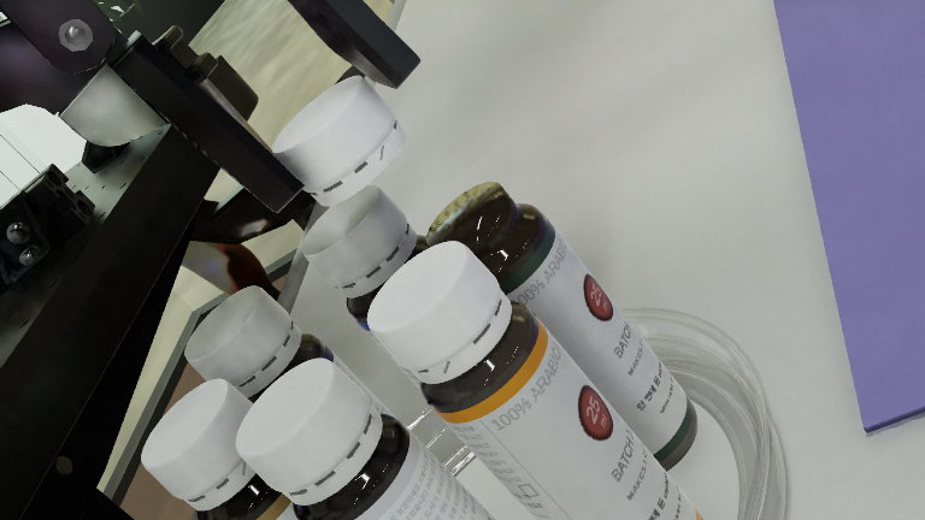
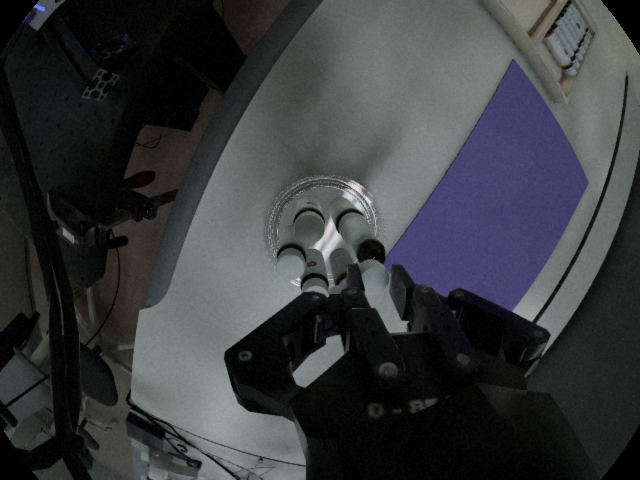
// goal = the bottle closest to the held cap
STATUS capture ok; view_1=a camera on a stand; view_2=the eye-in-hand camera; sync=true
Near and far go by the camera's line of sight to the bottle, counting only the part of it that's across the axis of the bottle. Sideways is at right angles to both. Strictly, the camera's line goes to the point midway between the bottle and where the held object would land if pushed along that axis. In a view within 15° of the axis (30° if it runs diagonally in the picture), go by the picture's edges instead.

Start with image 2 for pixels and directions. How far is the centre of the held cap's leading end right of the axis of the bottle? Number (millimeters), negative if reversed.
-9

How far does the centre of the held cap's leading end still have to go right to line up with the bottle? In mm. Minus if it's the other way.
9

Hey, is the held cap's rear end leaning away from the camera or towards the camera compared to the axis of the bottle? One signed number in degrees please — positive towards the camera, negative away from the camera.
1
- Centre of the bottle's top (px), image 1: x=463, y=213
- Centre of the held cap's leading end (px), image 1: x=363, y=168
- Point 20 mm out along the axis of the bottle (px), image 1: x=399, y=137
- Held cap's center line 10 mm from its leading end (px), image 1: x=328, y=127
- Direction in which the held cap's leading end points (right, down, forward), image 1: [0.60, 0.71, 0.38]
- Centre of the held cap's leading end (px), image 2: x=369, y=272
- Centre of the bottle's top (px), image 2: x=374, y=258
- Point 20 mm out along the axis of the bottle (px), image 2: x=381, y=269
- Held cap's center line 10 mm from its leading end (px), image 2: x=372, y=279
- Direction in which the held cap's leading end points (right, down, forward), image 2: [-0.06, -0.30, 0.95]
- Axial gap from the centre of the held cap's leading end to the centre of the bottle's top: 21 mm
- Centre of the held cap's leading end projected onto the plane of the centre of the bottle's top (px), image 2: x=363, y=261
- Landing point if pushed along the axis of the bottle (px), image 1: x=431, y=247

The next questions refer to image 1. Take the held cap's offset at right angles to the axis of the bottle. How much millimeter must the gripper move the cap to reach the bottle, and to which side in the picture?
9 mm to the right

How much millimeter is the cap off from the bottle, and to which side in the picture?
9 mm to the left
